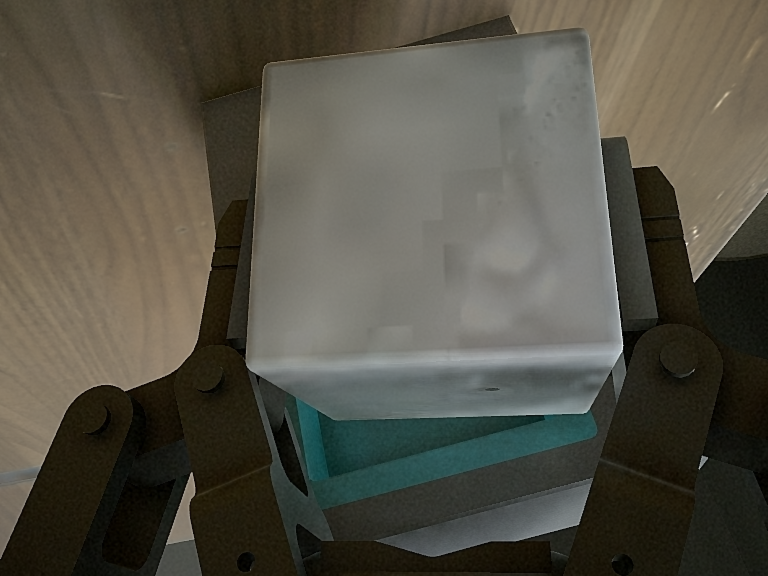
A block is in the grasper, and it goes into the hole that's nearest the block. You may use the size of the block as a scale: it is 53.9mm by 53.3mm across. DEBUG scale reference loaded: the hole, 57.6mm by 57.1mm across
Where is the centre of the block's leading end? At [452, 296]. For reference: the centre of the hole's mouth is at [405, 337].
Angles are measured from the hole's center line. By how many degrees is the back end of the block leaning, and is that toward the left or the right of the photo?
3°, toward the left.

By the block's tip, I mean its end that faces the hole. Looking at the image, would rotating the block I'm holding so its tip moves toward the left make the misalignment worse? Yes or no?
No

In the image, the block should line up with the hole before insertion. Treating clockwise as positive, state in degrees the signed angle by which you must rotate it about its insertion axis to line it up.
-14°

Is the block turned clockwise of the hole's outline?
Yes.

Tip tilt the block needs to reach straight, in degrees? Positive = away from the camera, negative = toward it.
-10°
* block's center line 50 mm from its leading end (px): [424, 200]
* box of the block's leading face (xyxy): [331, 178, 589, 421]
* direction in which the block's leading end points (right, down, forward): [0.18, 0.31, 0.93]
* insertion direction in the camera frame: [0.16, 0.49, 0.86]
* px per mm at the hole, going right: 4.1
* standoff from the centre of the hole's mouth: 16.4 mm
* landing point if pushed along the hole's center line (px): [458, 329]
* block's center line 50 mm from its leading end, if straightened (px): [428, 149]
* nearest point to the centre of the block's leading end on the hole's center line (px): [395, 306]
